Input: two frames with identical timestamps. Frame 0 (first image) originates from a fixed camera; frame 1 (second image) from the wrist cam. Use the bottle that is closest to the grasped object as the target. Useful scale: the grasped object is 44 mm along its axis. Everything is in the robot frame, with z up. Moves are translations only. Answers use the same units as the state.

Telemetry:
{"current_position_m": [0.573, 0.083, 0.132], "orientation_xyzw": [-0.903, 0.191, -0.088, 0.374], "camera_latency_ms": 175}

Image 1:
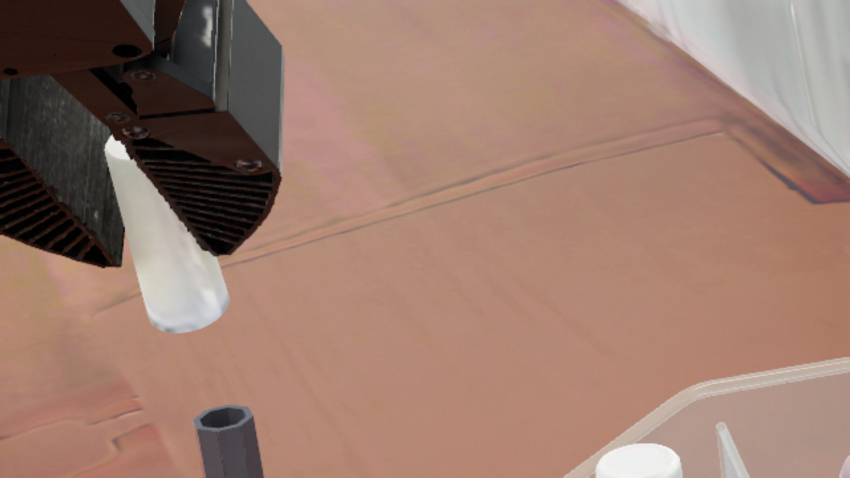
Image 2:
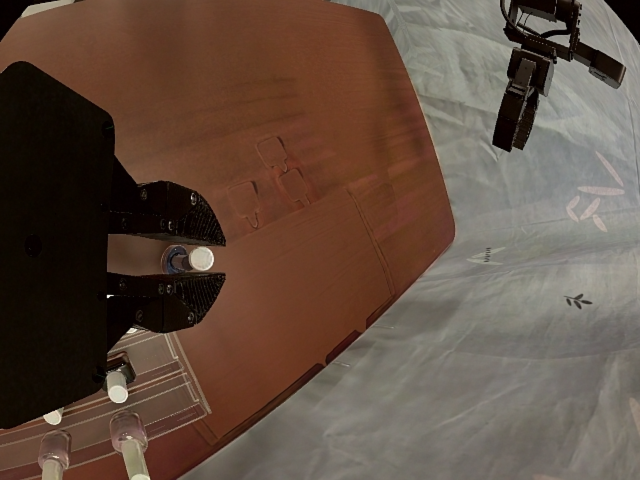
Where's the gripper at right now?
[0.573, 0.083, 0.132]

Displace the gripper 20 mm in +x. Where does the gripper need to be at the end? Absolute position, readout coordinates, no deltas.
[0.593, 0.083, 0.132]

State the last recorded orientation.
[-0.903, 0.191, -0.088, 0.374]
